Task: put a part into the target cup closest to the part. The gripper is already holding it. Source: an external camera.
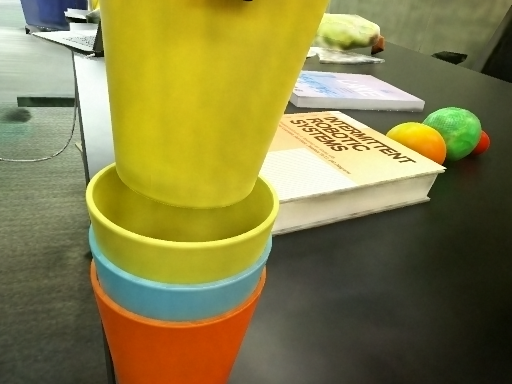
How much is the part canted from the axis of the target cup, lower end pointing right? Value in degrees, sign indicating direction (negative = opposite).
-4

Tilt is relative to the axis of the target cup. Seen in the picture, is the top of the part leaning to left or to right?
right

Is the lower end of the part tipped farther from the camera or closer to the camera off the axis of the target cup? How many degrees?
0°

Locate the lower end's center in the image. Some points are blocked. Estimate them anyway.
(186, 175)

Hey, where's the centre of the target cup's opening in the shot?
(186, 189)

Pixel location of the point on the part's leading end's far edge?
(188, 148)

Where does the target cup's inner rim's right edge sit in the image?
(273, 195)

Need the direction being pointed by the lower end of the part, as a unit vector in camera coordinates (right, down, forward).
[-0.21, 0.87, 0.46]

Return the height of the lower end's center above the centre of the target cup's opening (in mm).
6.7 mm

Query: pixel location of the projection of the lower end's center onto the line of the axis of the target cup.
(187, 175)

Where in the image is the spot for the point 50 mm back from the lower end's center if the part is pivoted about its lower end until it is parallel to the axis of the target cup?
(195, 50)

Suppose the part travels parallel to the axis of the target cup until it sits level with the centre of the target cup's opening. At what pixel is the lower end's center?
(185, 189)
